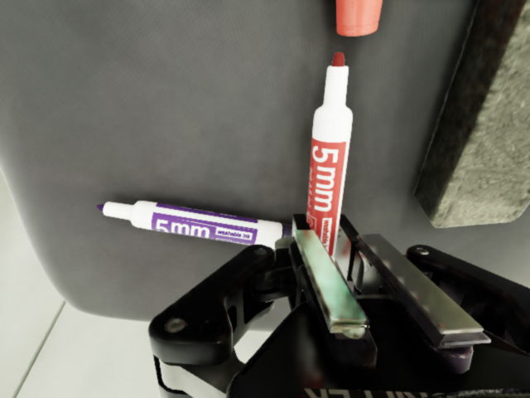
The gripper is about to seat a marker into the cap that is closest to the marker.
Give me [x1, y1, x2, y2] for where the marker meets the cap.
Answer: [270, 0, 400, 130]
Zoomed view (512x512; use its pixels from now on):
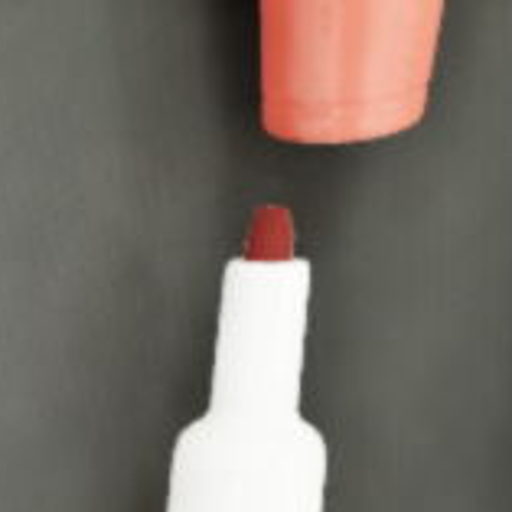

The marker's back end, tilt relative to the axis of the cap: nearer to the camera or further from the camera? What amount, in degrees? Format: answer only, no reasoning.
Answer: 14° nearer

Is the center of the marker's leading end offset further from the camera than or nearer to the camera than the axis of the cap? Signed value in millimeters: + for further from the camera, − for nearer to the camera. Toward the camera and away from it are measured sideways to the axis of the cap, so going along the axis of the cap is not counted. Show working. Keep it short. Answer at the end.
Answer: Leading end at (273,206), cap at (341,122)
Gap along the axis ≈ 6.3 mm
Pushed straight in, it lands at (276,139)
Its miss has a component of 11.4 px nearer to the camera
Scale that way ≈ 2.62 px/mm
Offset = 11.4 / 2.62 = 4.4 mm
So: -4.4

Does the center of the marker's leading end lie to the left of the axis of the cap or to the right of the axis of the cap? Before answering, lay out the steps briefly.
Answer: Leading end at (273,206), cap at (341,122)
Gap along the axis ≈ 6.3 mm
Pushed straight in, it lands at (276,139)
Its miss has a component of 64.5 px to the left
Scale that way ≈ 10.34 px/mm
Offset = 64.5 / 10.34 = 6.2 mm
So: left

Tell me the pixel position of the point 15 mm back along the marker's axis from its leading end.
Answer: (258,359)

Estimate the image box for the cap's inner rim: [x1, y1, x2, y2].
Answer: [272, 105, 411, 141]

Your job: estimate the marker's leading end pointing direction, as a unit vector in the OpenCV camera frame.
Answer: [-0.01, -0.88, -0.48]

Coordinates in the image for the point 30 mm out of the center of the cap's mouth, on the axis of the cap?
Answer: (318,406)

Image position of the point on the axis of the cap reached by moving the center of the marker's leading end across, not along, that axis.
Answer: (335,190)

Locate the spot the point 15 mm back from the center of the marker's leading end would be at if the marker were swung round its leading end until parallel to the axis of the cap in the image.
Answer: (266,350)

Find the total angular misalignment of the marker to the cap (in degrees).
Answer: 15
